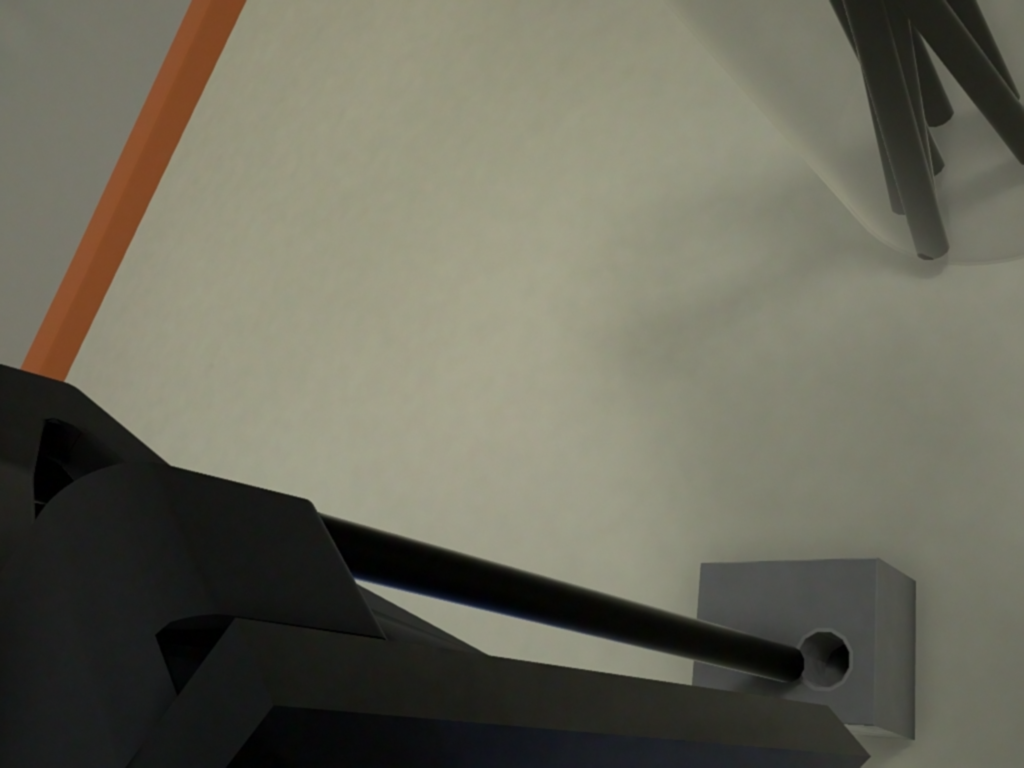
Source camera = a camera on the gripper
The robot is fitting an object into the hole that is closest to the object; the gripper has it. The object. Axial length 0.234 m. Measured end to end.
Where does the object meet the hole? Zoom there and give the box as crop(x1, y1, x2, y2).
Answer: crop(650, 530, 860, 740)
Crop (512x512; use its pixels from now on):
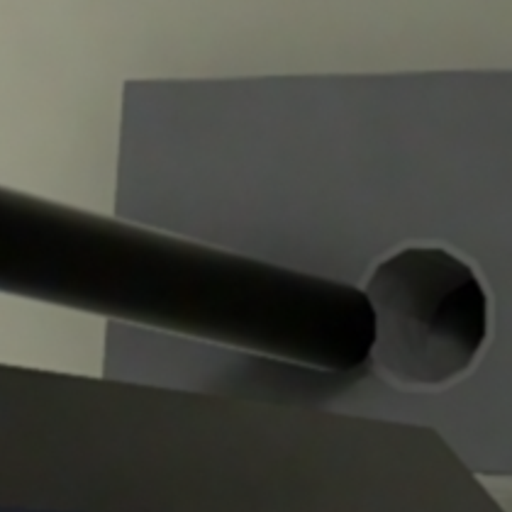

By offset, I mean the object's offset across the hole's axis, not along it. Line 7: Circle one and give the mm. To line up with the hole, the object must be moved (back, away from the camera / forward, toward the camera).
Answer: Forward, toward the camera, 6 mm

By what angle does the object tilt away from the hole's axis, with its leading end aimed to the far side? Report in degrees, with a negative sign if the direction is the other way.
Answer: -4.2

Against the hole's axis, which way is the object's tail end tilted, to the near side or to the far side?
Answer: Far side

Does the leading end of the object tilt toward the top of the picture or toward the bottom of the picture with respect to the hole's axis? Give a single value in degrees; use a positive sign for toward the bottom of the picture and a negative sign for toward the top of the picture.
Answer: -4.0

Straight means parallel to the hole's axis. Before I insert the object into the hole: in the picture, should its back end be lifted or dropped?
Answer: Lifted

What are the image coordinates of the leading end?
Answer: x=337, y=326

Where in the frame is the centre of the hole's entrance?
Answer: x=421, y=315

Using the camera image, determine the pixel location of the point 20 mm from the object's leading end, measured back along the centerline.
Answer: x=223, y=296

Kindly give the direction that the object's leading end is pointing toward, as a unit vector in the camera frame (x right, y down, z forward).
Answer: [0.69, 0.30, 0.66]

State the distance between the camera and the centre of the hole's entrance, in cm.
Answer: 28.8 cm

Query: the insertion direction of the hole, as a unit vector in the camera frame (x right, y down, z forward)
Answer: [0.61, 0.35, 0.71]

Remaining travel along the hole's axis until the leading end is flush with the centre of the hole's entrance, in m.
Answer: 0.003 m

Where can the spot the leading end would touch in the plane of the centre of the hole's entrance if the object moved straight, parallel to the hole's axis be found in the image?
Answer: x=350, y=331
